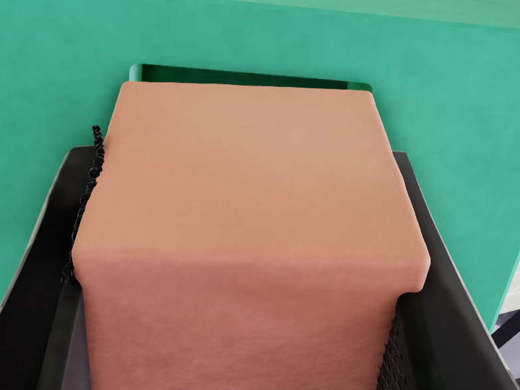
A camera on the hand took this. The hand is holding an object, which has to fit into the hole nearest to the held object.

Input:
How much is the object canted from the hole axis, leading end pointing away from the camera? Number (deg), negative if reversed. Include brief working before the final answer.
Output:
If it were straight, the object would be seen about 30° from end-on
It's seen about 35° from end-on
Its back end leans 35 - 30 = 5° away from the camera, so its leading end points towards the camera
So: -5
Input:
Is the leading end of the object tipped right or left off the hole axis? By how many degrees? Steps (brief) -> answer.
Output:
Leading end at [240, 191]
30 mm back along its center line: [241, 344]
If it were straight, that would be at [243, 324]
The difference has a component of 2.1 px left
At about 8.86 px/mm, that's 2.1 / 8.86 = 0.2 mm
Its back end leans asin(0.2 / 30) = 0° that way
So: 0°
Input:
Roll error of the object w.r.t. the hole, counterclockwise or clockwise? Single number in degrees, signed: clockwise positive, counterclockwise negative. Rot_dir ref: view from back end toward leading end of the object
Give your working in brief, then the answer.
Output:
Across its leading end, its midline runs from [125, 186] to [355, 195]
Matched to the hole, that would run from [124, 181] to [354, 200]
So it's rolled about 3° counterclockwise
So: -3
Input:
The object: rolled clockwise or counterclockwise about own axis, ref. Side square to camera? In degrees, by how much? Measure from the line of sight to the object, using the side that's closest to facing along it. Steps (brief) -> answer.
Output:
Across its leading end, its midline runs from [125, 186] to [355, 195]
Square to the camera, that would run from [125, 191] to [356, 190]
So it's rolled about 3° clockwise
So: 3° clockwise
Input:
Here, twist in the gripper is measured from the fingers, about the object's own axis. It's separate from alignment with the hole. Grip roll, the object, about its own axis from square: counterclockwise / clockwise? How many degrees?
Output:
0°
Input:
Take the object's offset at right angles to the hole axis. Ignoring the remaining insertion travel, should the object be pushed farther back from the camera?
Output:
Yes.
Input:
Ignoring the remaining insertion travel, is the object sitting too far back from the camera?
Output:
No.
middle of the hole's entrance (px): [239, 183]
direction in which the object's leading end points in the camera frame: [0.00, -0.59, 0.81]
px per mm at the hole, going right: 6.3
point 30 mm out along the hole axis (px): [241, 303]
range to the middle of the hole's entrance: 10.7 cm
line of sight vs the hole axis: 29°
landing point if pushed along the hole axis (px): [240, 171]
